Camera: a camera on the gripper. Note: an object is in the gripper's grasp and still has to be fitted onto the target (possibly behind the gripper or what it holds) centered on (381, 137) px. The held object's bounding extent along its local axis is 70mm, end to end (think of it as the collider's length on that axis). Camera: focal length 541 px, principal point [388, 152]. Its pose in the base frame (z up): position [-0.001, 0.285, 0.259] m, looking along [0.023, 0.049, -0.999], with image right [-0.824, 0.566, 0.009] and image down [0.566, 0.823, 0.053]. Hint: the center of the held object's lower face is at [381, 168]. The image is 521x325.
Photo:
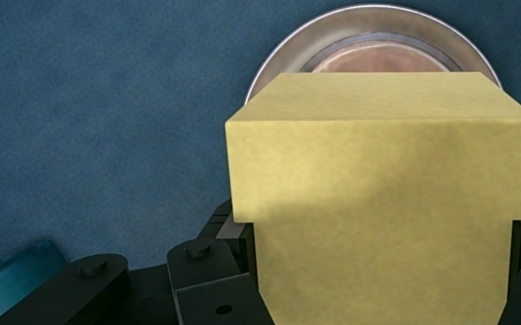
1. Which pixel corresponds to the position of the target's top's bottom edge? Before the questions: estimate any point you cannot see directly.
[381, 243]
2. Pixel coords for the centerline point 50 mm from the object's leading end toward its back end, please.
[382, 227]
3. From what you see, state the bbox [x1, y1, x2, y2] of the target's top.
[275, 30, 487, 243]
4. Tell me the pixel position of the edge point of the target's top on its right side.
[487, 137]
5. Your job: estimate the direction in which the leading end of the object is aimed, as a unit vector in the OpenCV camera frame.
[-0.02, -0.29, 0.96]
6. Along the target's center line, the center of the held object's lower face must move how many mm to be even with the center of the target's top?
Can't tell exactly from nearly end-on: about 1 to 23 mm. A look from the side would settle it.
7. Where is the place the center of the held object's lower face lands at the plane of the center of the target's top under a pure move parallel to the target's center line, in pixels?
[381, 165]
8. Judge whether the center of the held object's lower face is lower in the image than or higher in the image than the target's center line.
lower
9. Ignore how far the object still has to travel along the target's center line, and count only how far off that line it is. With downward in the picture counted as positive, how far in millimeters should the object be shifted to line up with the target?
-10.7 mm
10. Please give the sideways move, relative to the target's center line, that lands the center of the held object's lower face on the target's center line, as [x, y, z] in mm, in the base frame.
[-6.0, -8.9, 0.0]
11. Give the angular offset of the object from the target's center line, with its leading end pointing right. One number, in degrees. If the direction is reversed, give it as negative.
-0.7
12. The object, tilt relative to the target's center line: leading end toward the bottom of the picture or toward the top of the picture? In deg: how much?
up, 14.0°
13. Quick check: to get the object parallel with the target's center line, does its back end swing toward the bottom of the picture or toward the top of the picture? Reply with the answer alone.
up
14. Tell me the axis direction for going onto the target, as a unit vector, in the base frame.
[0.00, 0.00, -1.00]
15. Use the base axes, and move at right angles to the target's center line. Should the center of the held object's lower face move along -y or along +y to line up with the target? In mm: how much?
-y, 8.9 mm
